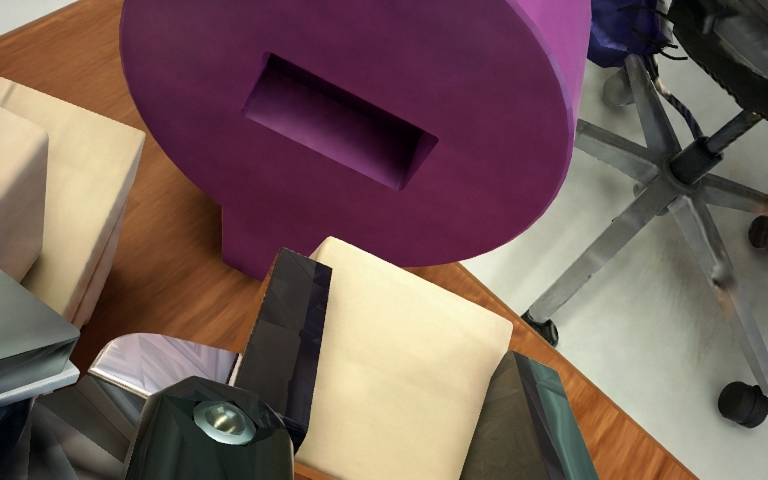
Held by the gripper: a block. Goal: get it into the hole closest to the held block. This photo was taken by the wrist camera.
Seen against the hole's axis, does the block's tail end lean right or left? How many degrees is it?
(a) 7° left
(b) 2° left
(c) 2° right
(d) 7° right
b
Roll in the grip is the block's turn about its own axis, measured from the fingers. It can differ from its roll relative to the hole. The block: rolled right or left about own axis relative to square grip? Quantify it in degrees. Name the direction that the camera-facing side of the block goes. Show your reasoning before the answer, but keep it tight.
Across its leading end, its midline runs from [315, 246] to [494, 330]
Square in the fingers, that would run from [315, 247] to [495, 329]
So it's rolled about 2° right
Final answer: 2° right
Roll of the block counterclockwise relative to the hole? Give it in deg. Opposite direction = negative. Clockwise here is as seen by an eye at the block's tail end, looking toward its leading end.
-1
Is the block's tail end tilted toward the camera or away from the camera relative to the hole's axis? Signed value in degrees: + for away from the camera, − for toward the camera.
+15
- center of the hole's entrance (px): [337, 125]
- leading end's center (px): [407, 289]
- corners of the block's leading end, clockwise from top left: [328, 232], [517, 321], [473, 338], [304, 259]
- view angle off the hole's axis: 46°
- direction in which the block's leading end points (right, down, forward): [0.33, -0.86, 0.38]
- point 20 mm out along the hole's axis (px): [300, 213]
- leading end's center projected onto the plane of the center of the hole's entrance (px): [445, 157]
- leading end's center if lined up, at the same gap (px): [284, 252]
